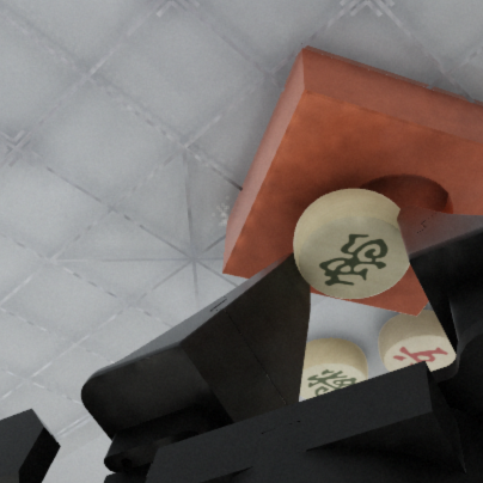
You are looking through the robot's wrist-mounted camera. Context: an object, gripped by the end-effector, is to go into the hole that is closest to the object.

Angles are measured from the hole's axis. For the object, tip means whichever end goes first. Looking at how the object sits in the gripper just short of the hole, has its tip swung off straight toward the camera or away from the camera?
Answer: Its tip has swung 5° away from the camera.
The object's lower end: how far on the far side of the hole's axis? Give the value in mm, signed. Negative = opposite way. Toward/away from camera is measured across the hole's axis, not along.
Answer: -3.0
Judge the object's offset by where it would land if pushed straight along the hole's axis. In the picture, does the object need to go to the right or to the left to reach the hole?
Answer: It needs to go to the right.
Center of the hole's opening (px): (395, 217)
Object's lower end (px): (350, 231)
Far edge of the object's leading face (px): (358, 270)
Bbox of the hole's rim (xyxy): [338, 173, 453, 256]
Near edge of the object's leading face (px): (342, 187)
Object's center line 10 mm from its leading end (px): (353, 252)
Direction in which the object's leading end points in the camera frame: [-0.02, -0.56, 0.83]
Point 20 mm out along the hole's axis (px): (405, 264)
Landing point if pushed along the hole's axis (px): (349, 217)
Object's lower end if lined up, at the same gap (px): (398, 230)
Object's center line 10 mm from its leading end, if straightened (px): (353, 254)
